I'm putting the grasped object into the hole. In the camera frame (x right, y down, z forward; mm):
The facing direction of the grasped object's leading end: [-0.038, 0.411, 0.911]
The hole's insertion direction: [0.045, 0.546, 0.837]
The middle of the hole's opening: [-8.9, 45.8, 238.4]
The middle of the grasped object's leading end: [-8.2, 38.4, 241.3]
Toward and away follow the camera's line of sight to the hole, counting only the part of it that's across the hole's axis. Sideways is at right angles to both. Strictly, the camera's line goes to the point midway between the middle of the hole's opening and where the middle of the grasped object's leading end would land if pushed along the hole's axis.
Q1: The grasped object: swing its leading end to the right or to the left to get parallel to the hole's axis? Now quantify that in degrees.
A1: right, 3°

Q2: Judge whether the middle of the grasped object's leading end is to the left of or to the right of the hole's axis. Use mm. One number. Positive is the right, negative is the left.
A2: 2

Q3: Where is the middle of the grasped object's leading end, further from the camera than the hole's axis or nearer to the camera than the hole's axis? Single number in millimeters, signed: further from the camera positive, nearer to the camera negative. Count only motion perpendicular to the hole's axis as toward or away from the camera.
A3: 8

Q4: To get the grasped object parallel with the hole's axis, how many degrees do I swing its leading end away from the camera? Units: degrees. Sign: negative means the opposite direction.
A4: -10
